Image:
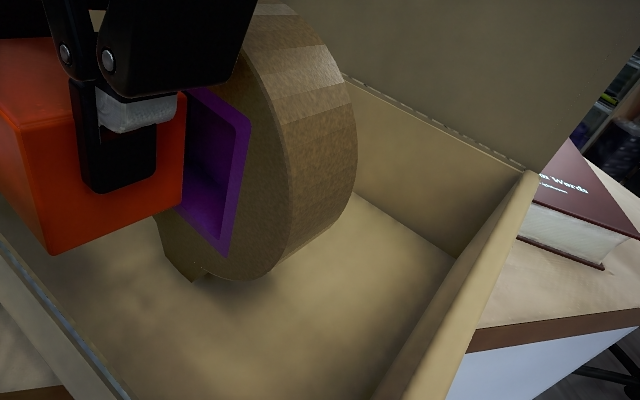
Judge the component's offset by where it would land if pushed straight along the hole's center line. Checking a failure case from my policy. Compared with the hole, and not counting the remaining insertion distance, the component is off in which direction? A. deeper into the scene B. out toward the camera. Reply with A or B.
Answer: A
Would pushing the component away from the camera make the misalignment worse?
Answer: Yes
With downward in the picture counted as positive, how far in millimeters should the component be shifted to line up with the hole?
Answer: +16 mm
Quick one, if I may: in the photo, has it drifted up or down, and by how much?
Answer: Up, 16 mm
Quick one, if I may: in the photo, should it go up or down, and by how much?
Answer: Down, 16 mm
